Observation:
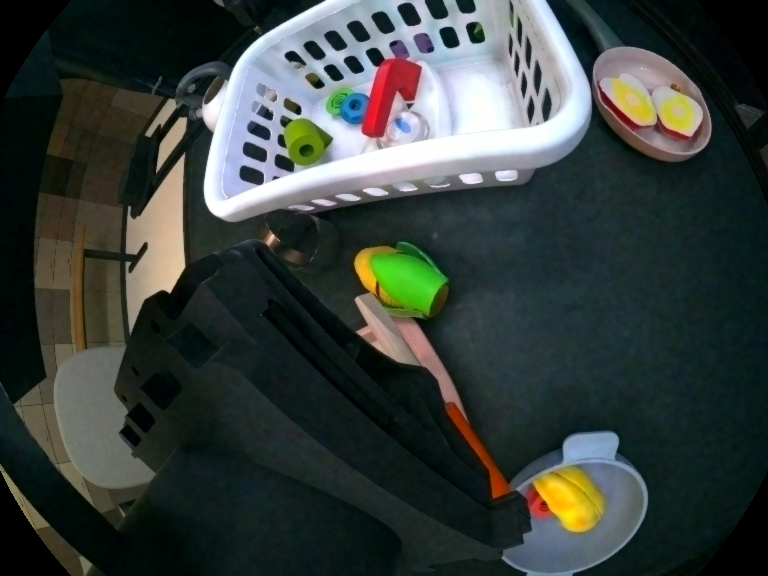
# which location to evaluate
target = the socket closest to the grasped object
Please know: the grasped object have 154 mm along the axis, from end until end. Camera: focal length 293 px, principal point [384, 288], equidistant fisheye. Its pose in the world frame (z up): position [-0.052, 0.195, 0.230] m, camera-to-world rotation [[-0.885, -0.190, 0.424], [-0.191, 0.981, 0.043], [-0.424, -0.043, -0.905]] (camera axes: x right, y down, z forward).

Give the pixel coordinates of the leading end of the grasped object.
[362, 295]
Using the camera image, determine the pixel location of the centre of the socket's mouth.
[306, 150]
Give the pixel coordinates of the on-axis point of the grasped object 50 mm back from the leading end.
[413, 373]
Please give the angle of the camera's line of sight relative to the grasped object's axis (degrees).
79°
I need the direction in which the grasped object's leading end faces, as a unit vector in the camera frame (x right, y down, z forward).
[-0.54, -0.83, 0.18]
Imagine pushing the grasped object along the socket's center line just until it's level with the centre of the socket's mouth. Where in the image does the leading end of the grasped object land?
[307, 152]
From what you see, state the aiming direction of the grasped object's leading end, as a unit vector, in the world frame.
[0.71, -0.70, 0.10]
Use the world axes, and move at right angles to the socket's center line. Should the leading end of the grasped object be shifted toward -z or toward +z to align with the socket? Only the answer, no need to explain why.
+z
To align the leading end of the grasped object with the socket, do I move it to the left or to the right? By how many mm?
Left, 0.3 mm
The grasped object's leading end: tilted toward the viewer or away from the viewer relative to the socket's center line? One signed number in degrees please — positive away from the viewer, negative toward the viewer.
-18
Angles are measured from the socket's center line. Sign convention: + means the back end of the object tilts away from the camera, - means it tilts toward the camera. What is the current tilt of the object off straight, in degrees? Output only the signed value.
+18
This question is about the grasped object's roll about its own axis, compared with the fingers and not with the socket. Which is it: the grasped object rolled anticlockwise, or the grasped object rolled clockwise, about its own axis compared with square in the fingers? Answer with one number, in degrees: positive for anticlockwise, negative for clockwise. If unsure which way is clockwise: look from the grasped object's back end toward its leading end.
13
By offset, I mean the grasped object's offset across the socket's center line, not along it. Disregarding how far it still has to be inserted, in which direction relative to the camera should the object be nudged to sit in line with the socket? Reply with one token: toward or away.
toward
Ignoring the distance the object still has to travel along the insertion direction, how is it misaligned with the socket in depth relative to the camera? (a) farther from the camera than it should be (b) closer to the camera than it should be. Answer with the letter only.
a
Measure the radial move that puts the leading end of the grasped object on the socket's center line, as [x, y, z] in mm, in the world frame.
[-0.1, -0.8, 1.8]
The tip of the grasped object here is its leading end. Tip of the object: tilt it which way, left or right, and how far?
10° to the right
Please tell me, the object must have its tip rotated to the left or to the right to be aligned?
To the right.
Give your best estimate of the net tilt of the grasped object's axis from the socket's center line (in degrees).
21°
